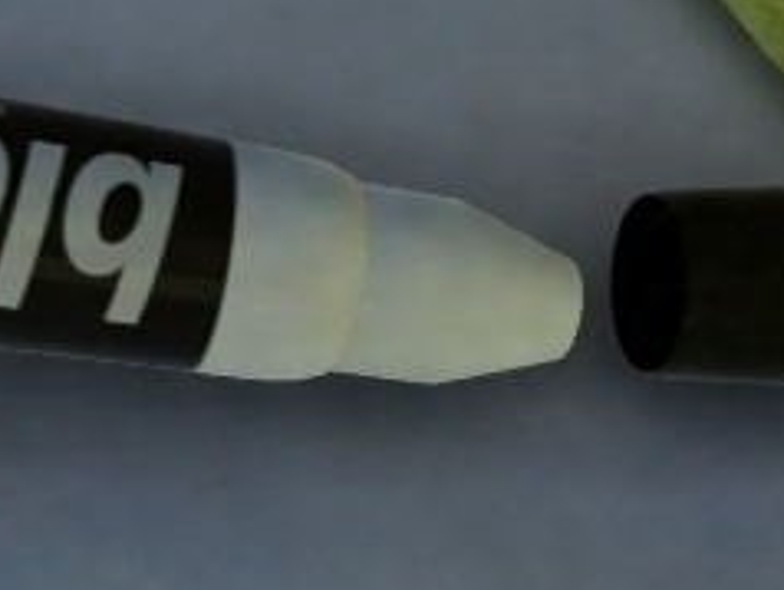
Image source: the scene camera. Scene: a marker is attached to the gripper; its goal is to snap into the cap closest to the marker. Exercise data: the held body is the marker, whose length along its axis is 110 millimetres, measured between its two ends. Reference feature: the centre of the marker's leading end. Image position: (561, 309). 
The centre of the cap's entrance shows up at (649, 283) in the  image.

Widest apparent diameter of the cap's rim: 177 px
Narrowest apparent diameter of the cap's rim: 76 px
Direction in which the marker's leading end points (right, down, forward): [0.92, 0.14, 0.37]
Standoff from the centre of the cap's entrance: 9 mm
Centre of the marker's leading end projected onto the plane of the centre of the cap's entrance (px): (659, 310)
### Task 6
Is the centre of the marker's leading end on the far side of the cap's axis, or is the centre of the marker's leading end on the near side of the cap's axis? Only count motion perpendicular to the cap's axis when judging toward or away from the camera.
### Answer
Near side
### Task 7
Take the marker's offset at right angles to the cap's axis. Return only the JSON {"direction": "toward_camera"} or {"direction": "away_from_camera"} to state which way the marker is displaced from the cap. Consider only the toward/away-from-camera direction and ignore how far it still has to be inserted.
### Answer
{"direction": "toward_camera"}
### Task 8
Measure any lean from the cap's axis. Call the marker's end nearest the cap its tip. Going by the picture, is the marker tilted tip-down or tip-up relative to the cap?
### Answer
tip-down
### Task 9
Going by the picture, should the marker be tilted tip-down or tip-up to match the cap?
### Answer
tip-up
